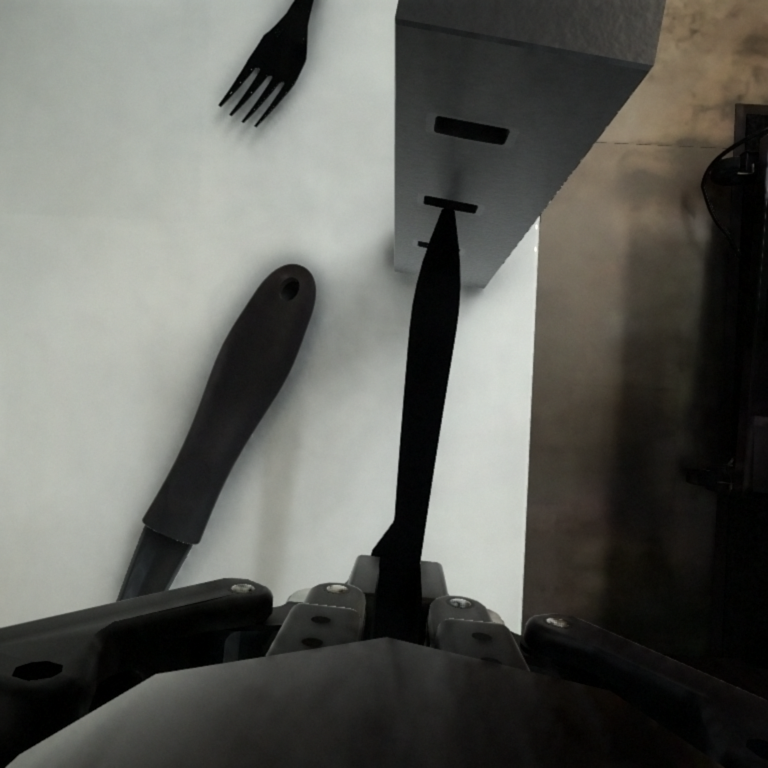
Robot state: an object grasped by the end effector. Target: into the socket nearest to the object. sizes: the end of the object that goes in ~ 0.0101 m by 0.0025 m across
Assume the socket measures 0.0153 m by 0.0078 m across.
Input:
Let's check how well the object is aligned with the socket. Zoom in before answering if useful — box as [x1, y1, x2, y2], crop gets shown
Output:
[370, 160, 540, 330]
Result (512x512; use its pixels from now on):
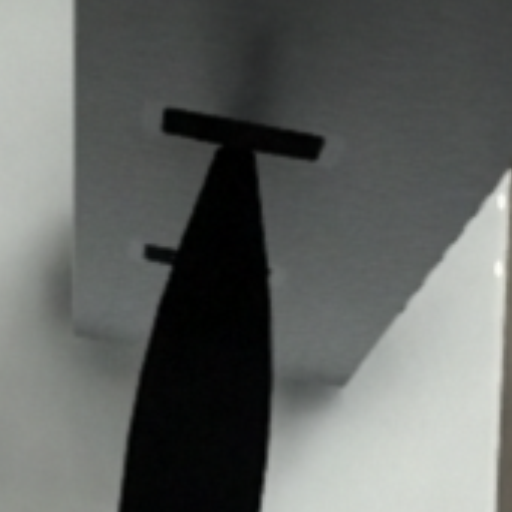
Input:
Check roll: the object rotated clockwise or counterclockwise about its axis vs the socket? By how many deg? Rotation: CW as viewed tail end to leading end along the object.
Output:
0°
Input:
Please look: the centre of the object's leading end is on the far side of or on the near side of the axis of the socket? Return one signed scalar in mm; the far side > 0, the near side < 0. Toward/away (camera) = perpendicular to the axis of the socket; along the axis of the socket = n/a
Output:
+0.6
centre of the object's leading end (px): [235, 150]
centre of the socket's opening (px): [242, 135]
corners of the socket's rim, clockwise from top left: [163, 105], [328, 136], [316, 163], [159, 133]
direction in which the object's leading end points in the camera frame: [0.12, -0.99, 0.05]
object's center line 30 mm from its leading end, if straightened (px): [173, 462]
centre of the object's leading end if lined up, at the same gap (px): [239, 149]
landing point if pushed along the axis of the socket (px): [238, 136]
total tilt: 5°
